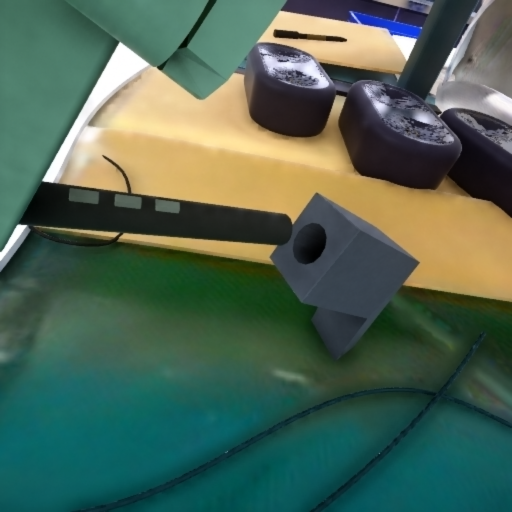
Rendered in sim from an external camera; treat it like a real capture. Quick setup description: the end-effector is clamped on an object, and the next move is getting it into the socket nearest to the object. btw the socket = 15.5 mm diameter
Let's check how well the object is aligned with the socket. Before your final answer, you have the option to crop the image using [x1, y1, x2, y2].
[200, 120, 400, 320]
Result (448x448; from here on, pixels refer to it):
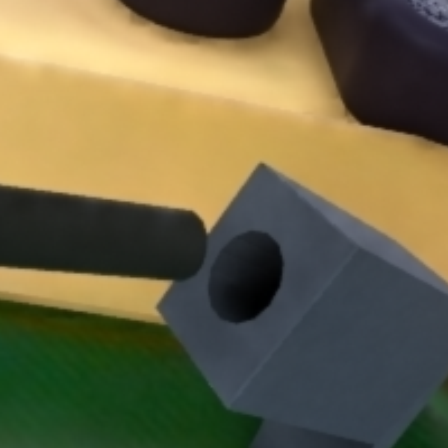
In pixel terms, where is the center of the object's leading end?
(191, 246)
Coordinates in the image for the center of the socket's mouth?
(243, 276)
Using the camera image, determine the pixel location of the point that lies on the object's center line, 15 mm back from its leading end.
(98, 236)
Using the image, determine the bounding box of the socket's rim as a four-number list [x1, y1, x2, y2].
[208, 231, 283, 322]
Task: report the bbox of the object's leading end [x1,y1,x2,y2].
[173, 210, 211, 281]
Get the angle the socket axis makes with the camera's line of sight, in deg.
43.8
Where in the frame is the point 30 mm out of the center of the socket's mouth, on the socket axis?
(99, 215)
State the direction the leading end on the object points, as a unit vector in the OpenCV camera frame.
[0.89, 0.05, 0.46]
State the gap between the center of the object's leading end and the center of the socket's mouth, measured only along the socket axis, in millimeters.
13.9
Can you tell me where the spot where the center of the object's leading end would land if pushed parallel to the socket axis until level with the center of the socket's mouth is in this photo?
(251, 272)
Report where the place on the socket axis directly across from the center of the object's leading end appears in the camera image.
(183, 251)
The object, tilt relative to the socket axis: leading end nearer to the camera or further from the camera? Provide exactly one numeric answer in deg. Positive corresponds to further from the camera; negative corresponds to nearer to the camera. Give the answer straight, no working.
-8.3
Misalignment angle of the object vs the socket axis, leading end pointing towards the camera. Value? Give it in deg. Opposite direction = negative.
8.3
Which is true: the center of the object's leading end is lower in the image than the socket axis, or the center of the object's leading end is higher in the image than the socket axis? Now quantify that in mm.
1.1 mm higher
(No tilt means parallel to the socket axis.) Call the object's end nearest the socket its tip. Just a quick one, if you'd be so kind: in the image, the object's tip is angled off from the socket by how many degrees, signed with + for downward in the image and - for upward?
-14.4°
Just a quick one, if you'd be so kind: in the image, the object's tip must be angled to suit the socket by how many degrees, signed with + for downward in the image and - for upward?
+14.4°
